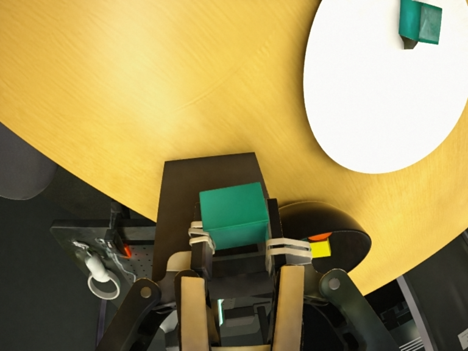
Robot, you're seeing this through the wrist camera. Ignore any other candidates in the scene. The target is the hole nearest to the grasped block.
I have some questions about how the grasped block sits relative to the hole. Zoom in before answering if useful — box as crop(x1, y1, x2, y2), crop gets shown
crop(160, 150, 290, 280)
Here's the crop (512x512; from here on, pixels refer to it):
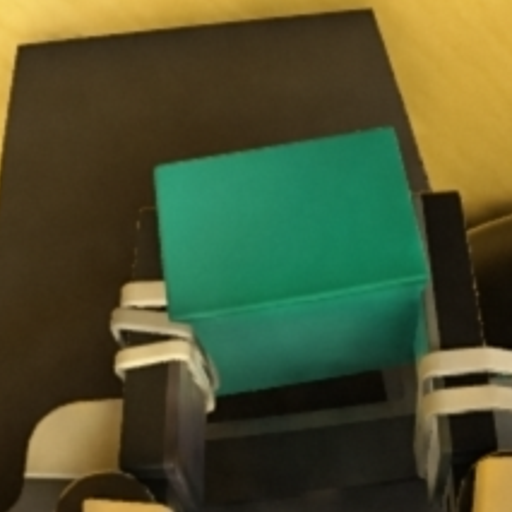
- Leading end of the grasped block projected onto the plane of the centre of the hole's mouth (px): (303, 338)
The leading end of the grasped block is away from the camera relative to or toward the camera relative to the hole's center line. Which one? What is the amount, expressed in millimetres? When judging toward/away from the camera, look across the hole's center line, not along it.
Away, 2.3 mm
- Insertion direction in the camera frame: [0.03, 0.75, 0.66]
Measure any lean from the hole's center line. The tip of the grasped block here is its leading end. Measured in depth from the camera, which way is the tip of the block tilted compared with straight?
Away from the camera
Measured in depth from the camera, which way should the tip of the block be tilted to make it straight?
Toward the camera
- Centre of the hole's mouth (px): (291, 351)
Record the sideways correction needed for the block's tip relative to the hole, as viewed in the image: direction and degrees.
Left, 3°
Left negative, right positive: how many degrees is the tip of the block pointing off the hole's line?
3°
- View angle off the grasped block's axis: 21°
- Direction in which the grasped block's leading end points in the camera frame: [0.08, 0.55, 0.83]
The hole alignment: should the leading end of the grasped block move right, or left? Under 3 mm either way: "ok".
ok
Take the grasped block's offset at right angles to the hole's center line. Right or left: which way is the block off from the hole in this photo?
It's off to the right.
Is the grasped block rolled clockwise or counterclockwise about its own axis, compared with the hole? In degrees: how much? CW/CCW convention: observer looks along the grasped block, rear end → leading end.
0°
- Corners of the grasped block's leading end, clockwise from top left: (194, 266), (389, 234), (417, 363), (209, 398)
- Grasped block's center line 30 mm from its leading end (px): (287, 233)
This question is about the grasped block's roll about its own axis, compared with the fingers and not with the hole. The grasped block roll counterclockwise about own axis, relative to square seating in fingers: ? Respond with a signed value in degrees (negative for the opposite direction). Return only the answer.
6
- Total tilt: 15°
